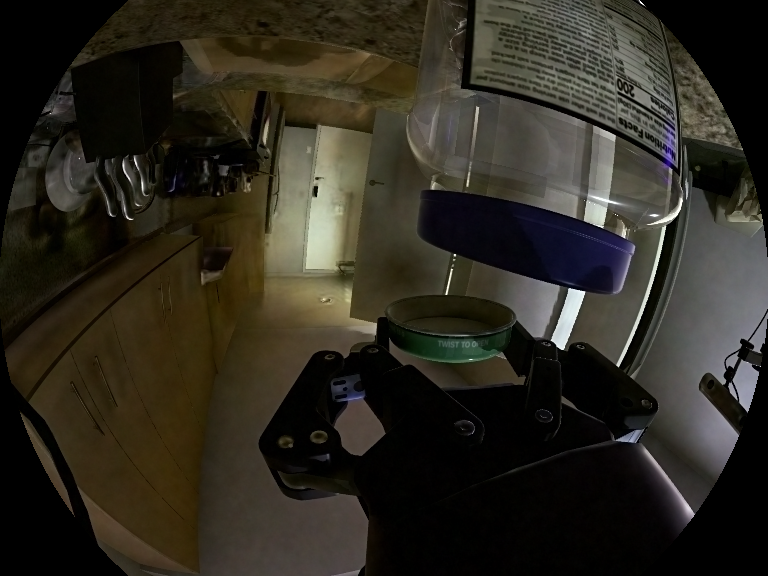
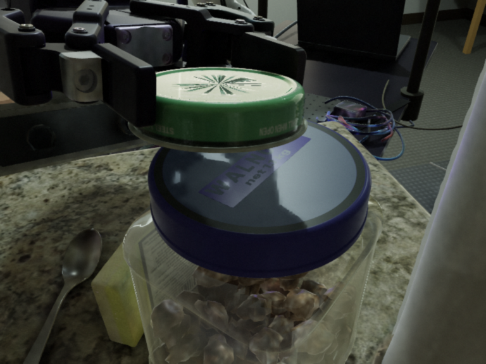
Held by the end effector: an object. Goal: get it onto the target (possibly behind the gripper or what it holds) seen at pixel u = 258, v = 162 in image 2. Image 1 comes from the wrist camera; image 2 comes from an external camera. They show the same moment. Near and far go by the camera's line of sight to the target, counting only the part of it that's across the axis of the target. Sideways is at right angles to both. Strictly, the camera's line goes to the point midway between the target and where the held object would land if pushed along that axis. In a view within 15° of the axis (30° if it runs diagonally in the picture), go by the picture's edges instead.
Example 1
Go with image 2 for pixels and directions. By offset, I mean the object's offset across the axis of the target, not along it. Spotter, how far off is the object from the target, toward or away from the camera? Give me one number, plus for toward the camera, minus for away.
+24.1 mm
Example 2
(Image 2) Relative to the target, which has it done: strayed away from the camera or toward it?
toward
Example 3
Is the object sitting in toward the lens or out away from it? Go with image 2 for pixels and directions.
in
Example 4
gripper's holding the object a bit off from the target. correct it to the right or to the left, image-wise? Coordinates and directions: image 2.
to the right
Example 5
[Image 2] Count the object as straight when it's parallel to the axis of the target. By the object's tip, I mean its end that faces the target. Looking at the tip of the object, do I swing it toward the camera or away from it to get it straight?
Away
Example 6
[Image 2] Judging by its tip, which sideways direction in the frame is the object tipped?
Left
